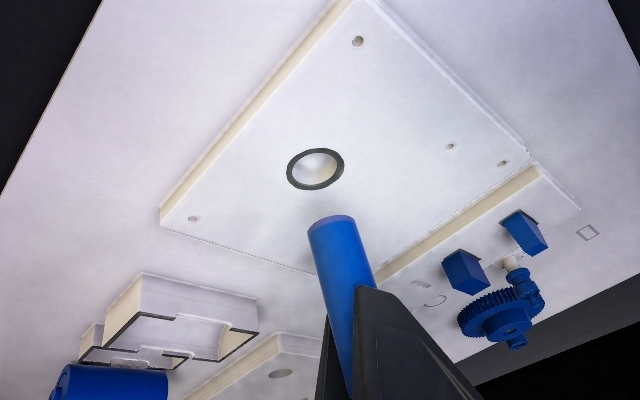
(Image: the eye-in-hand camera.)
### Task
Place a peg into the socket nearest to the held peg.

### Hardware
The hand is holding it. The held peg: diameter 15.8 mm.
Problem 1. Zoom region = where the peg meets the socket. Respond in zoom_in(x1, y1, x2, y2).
zoom_in(190, 100, 450, 360)
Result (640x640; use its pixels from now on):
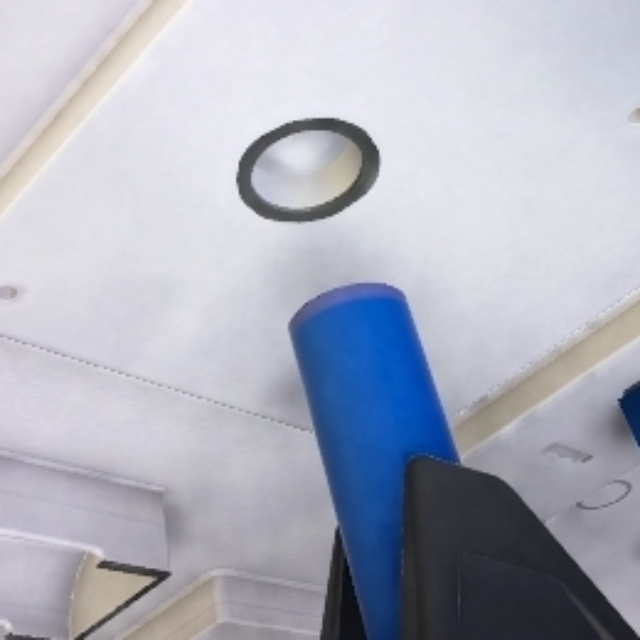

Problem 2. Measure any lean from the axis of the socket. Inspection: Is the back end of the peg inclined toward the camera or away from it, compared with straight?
The back end is inclined 9.2° away from the camera.

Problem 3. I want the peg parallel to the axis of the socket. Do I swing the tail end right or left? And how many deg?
1.0 degrees left

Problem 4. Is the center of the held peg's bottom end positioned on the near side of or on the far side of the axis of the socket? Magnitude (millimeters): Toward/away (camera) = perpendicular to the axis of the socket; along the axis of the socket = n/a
3.8 mm to the near side

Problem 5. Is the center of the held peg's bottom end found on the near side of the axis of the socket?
Yes
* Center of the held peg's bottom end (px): (347, 313)
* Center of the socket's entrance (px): (307, 173)
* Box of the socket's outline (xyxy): [251, 130, 362, 212]
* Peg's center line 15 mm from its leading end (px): (378, 419)
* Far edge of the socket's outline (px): (317, 209)
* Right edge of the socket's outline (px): (363, 157)
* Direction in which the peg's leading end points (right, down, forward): [-0.24, -0.83, 0.51]
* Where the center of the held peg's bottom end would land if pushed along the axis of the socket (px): (304, 155)
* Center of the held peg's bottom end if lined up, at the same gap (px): (350, 329)
